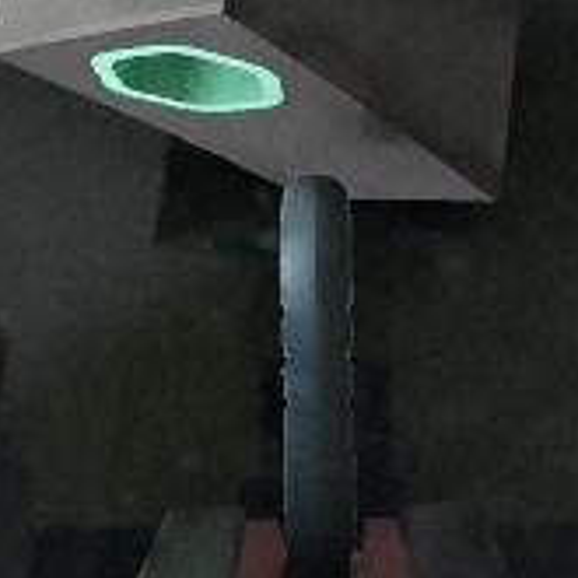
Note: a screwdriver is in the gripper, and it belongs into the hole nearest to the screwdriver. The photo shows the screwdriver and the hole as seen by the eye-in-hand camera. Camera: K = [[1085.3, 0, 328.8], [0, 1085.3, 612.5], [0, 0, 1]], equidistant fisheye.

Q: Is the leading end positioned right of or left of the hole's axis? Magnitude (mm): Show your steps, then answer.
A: Leading end at (315, 180), hole at (188, 80)
Gap along the axis ≈ 5.2 mm
Pushed straight in, it lands at (324, 109)
Its miss has a component of 139.4 px right
Scale that way ≈ 14.8 px/mm
Offset = 139.4 / 14.8 = 9.4 mm
So: Right, 9.4 mm

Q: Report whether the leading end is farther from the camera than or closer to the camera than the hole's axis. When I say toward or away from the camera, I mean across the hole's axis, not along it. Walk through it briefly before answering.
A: Leading end at (315, 180), hole at (188, 80)
Gap along the axis ≈ 5.2 mm
Pushed straight in, it lands at (324, 109)
Its miss has a component of 11.3 px farther from the camera
Scale that way ≈ 4.41 px/mm
Offset = 11.3 / 4.41 = 2.6 mm
So: Farther

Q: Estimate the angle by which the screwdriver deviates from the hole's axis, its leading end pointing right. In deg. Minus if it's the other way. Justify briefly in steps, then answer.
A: Leading end at (315, 180)
20 mm back along its center line: (319, 469)
If it were straight, that would be at (277, 466)
The difference has a component of 40.0 px right
At about 14.77 px/mm, that's 40.0 / 14.77 = 2.7 mm
Its back end leans asin(2.7 / 20) = 8° that way, so its leading end points left
So: -8
